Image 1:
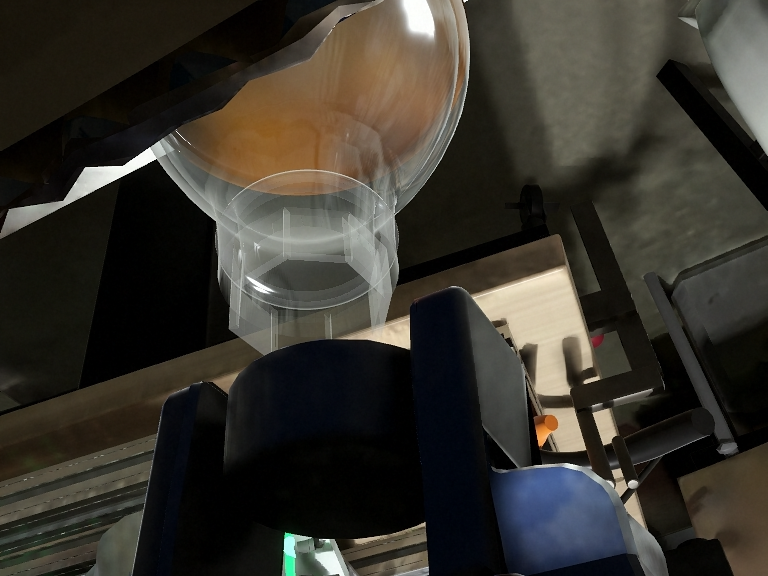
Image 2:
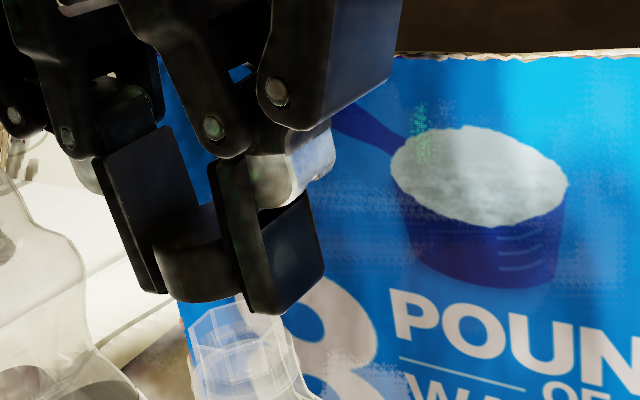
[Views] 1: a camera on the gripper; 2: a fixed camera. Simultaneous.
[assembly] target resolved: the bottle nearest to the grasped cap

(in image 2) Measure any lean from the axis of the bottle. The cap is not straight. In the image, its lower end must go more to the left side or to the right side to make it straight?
left

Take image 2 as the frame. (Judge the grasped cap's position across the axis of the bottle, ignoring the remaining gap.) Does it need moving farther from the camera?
Yes.

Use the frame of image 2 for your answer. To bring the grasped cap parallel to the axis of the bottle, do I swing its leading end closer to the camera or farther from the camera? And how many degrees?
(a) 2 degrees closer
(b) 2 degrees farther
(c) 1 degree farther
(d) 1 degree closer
b

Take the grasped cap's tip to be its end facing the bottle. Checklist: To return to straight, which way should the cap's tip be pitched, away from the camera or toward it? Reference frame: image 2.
The tip should be pitched 2° away from the camera.
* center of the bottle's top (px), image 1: [309, 311]
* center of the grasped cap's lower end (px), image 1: [342, 402]
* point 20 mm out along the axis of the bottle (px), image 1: [314, 423]
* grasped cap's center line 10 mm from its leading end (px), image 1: [342, 471]
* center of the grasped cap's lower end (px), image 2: [228, 269]
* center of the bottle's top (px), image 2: [234, 324]
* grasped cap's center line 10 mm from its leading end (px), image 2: [214, 232]
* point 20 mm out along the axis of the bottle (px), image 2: [218, 254]
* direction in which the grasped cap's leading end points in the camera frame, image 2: [0.27, 0.89, 0.36]
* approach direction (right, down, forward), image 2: [0.15, 0.91, 0.39]
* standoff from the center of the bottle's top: 17 mm
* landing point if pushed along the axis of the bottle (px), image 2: [241, 329]
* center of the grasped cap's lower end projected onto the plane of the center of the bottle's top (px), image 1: [335, 307]
